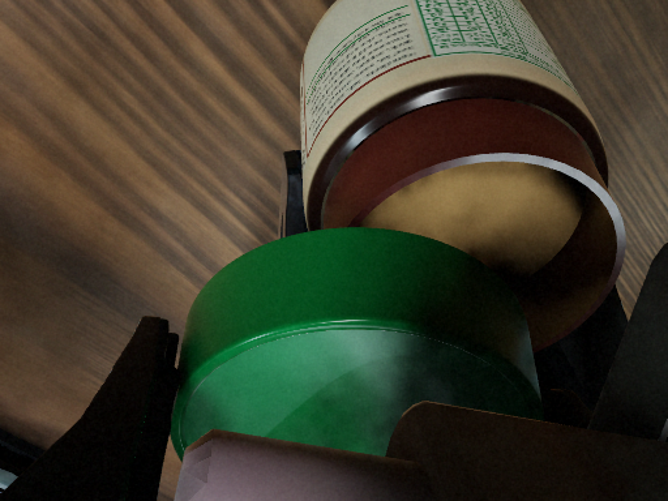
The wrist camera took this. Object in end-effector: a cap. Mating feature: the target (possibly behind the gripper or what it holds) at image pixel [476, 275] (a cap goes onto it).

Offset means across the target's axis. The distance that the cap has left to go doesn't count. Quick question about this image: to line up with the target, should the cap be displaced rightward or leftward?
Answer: It should be displaced rightward.
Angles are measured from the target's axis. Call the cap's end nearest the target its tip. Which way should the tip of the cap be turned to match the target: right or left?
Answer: Left
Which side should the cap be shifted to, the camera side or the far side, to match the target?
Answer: The camera side, 5.5 mm.
